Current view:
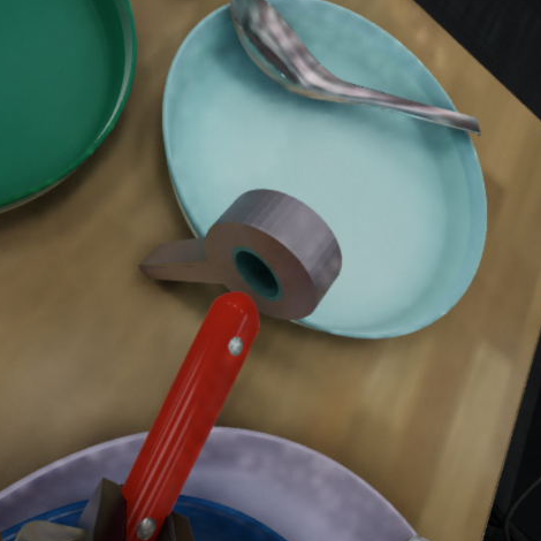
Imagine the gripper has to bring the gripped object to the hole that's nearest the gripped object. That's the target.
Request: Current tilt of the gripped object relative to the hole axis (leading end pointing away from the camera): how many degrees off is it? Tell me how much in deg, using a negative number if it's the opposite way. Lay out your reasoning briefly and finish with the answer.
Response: If it were straight, the gripped object would be seen about 61° from end-on
It's seen about 68° from end-on
Its tail end leans 68 - 61 = 7° further from the camera, so its leading end points nearer to the camera
Answer: -7
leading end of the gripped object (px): (247, 295)
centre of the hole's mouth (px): (257, 274)
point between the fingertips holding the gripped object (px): (124, 531)
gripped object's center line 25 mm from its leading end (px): (209, 369)
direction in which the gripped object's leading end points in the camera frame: [0.45, -0.85, 0.28]
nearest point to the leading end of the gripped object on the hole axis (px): (242, 292)
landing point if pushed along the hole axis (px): (261, 277)
